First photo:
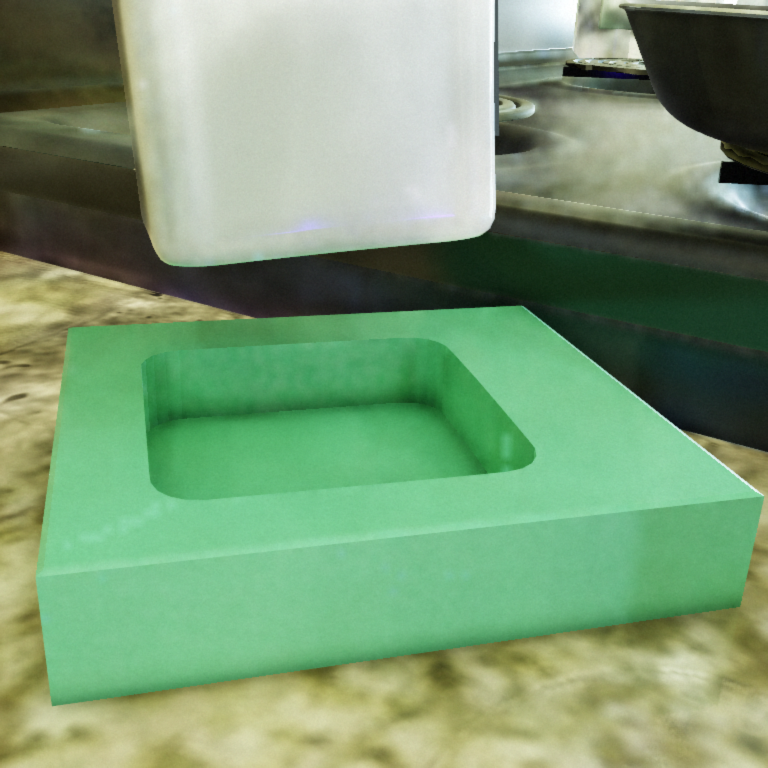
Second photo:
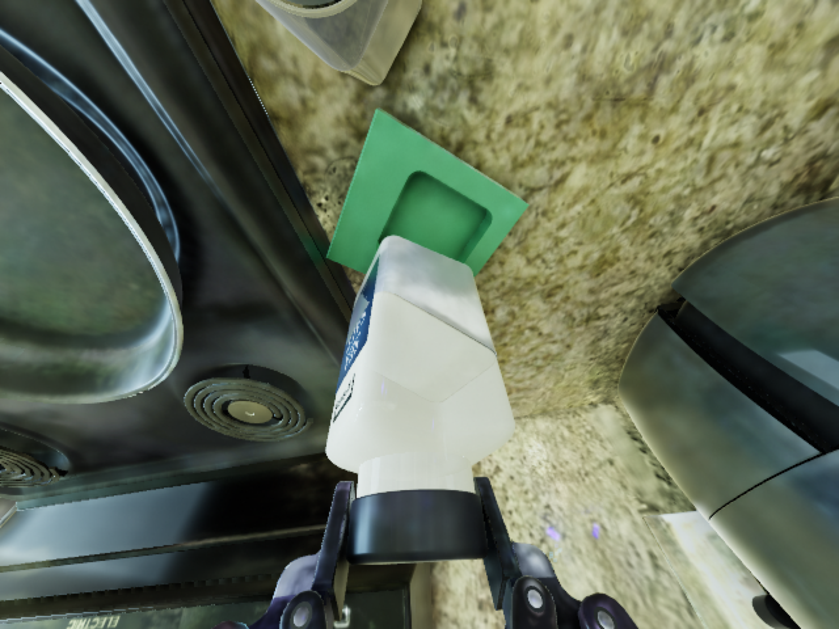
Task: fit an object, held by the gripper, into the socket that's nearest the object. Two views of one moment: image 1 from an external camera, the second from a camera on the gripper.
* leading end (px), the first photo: (307, 233)
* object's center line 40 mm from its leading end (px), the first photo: (293, 60)
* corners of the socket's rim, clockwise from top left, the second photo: (412, 164), (497, 214), (447, 286), (372, 253)
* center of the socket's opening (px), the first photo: (324, 402)
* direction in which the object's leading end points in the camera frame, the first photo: [0.06, 0.95, 0.29]
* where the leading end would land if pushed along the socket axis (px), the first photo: (306, 348)

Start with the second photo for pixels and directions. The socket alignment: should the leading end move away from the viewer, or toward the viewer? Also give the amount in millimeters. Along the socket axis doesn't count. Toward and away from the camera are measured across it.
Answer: toward, 27.7 mm

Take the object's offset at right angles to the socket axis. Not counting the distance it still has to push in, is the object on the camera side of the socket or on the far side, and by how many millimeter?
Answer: On the far side, 27.7 mm.
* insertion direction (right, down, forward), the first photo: [-0.04, 0.92, 0.38]

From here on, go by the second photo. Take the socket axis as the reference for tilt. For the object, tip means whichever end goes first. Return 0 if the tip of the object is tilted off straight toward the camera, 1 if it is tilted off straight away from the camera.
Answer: 0

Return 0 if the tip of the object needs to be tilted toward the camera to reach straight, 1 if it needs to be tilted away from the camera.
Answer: 1
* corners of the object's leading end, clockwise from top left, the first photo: (147, 230), (405, 206), (505, 237), (163, 273)
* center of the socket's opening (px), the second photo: (432, 234)
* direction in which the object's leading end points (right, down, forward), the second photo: [-0.04, -0.73, 0.69]

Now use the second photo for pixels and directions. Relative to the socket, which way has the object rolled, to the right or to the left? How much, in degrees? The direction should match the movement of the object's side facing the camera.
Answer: left, 1°

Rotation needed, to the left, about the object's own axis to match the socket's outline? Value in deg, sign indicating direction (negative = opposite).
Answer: -1
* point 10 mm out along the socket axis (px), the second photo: (433, 239)
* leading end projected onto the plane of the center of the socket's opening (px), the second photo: (411, 266)
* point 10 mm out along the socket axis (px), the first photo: (325, 361)
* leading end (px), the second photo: (411, 283)

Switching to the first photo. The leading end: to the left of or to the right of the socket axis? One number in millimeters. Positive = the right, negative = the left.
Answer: -4.3

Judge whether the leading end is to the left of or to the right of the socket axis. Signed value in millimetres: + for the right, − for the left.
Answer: -4.3
